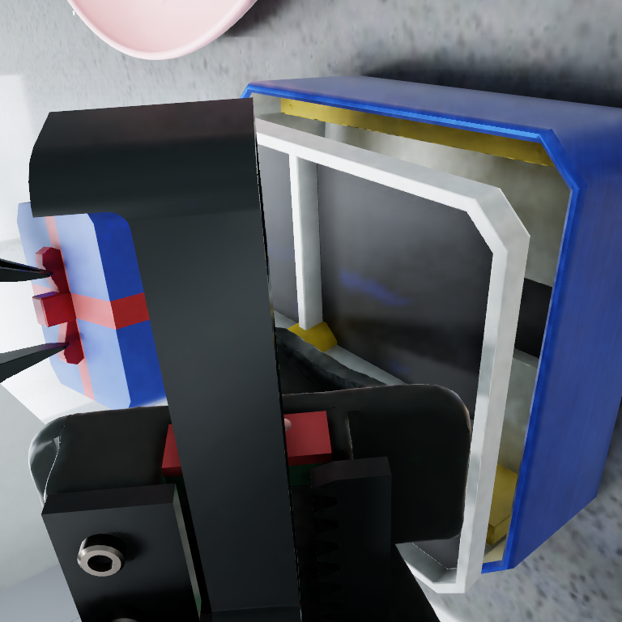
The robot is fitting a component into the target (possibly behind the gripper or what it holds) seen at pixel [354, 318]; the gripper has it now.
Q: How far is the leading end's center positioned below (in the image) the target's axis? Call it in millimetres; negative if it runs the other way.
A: 1.7
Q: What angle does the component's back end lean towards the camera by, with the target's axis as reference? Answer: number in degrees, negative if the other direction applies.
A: -3
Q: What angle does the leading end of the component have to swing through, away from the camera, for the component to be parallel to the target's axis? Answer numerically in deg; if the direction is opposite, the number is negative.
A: 3
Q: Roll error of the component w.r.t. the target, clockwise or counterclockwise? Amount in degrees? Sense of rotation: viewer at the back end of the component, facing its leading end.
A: Clockwise, 3°
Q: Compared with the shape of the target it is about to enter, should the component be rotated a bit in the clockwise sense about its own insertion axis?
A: No
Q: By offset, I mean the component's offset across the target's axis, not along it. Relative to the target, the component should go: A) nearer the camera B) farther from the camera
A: B
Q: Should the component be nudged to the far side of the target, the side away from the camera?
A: Yes
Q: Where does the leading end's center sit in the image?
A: (327, 334)
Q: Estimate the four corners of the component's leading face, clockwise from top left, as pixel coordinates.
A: (182, 94), (540, 195), (481, 589), (225, 401)
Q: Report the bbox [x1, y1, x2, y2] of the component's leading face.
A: [182, 94, 540, 589]
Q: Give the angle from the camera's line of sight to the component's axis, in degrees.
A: 55°
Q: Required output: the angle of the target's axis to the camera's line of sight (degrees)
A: 49°
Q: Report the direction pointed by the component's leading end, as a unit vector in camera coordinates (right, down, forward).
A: [0.72, -0.39, 0.57]
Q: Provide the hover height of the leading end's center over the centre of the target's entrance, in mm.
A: 11.8 mm
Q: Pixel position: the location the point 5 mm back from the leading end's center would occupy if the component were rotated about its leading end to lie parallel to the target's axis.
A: (313, 340)
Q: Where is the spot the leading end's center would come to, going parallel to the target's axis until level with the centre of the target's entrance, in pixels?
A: (358, 323)
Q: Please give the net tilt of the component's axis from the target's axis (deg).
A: 8°
